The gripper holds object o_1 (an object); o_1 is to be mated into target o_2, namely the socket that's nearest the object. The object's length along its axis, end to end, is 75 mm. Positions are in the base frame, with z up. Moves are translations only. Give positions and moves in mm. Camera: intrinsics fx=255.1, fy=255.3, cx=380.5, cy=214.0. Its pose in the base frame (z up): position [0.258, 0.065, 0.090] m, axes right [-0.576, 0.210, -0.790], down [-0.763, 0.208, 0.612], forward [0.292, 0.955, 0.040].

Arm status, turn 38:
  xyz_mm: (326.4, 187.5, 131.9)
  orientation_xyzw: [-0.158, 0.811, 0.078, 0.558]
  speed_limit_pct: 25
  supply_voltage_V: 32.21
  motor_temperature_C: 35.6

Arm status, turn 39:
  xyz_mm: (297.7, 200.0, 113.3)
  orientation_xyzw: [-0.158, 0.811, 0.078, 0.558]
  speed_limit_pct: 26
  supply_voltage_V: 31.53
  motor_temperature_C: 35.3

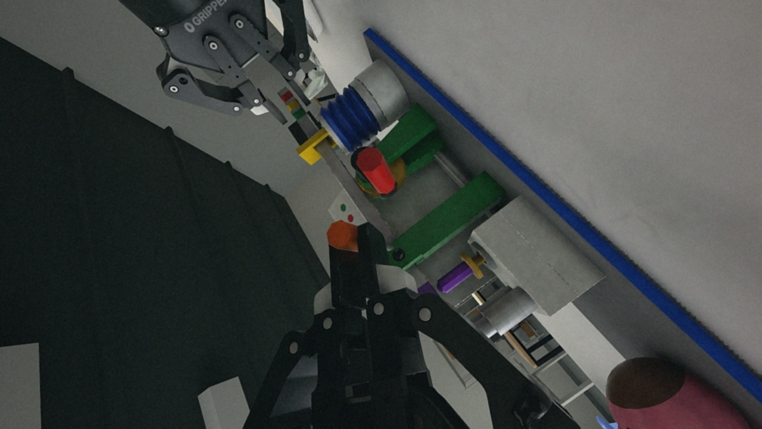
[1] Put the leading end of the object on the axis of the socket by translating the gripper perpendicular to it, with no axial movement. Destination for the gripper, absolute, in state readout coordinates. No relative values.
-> (293.3, 199.8, 113.6)
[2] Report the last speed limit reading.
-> 26%
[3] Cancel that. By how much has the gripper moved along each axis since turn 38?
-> (-28.7, 12.5, -18.6)
